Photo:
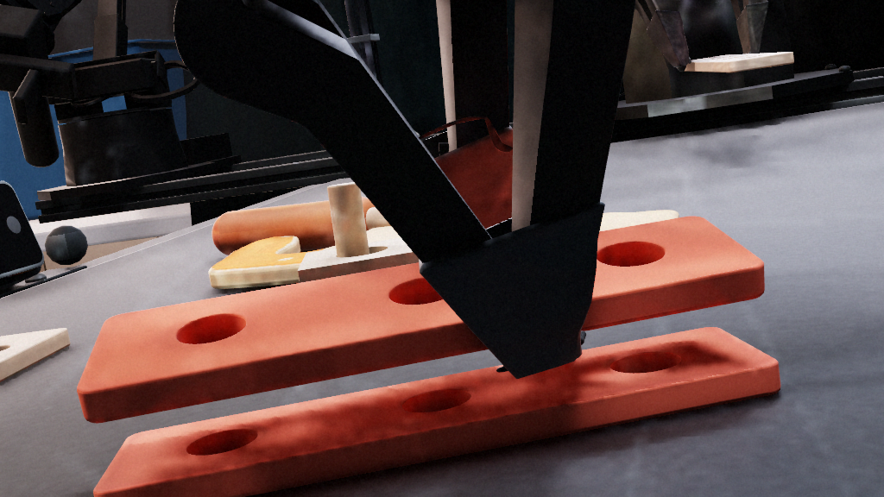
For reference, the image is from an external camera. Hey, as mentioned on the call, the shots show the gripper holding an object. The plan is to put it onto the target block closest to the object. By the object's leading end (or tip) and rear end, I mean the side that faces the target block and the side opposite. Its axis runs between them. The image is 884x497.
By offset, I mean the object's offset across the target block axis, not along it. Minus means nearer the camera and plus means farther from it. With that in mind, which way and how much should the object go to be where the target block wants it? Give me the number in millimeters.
-1.7 mm

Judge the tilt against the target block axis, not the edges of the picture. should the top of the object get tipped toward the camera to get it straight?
no
